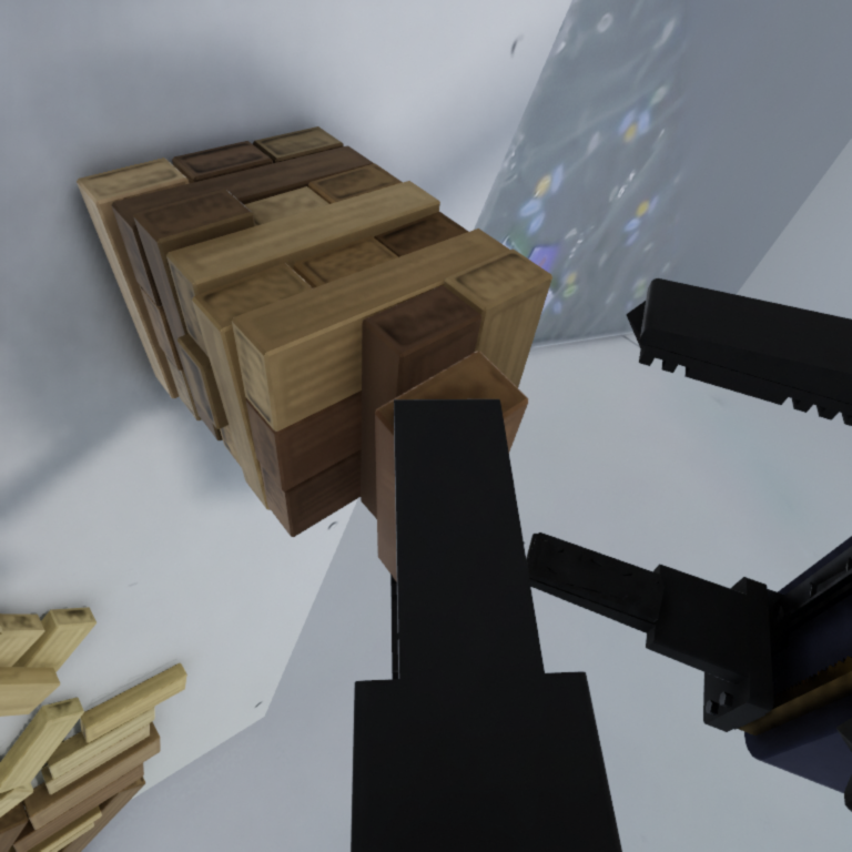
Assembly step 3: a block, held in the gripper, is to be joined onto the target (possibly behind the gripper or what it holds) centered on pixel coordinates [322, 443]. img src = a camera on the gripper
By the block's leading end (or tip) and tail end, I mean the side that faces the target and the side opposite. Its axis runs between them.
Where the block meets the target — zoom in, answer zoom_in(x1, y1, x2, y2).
zoom_in(200, 260, 620, 680)
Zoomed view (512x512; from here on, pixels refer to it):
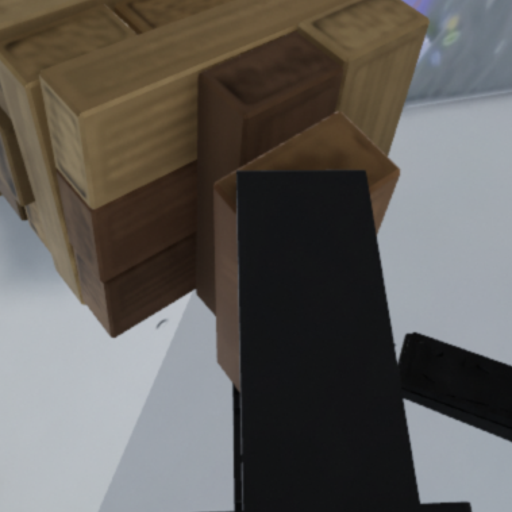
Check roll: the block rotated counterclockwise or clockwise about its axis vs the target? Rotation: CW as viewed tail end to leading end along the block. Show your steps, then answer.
Across its leading end, its midline runs from x=213, y=292 to x=313, y=227
Matched to the target, that would run from x=213, y=289 to x=312, y=231
So it's rolled about 7° counterclockwise
=> Counterclockwise
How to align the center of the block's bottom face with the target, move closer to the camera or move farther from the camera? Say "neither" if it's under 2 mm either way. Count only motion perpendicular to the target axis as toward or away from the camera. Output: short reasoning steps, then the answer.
Leading end at x=265, y=258, target at x=149, y=224
Gap along the axis ≈ 23.0 mm
Pushed straight on, it lands at x=188, y=179
Its miss has a component of 7.6 px closer to the camera
Scale that way ≈ 2.87 px/mm
Offset = 7.6 / 2.87 = 2.6 mm
=> Farther
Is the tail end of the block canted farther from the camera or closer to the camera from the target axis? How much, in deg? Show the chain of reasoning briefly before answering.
Leading end at x=265, y=258
10 mm back along its center line: x=301, y=301
If it were straight, that would be at x=303, y=298
The difference has a component of 1.4 px farther from the camera
At about 2.02 px/mm, that's 1.4 / 2.02 = 0.7 mm
Its tail end leans asin(0.7 / 10) = 4° that way, so its leading end points closer to the camera
=> 4° farther
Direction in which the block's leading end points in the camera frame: [-0.61, -0.69, 0.39]
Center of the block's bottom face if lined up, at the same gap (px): x=222, y=307
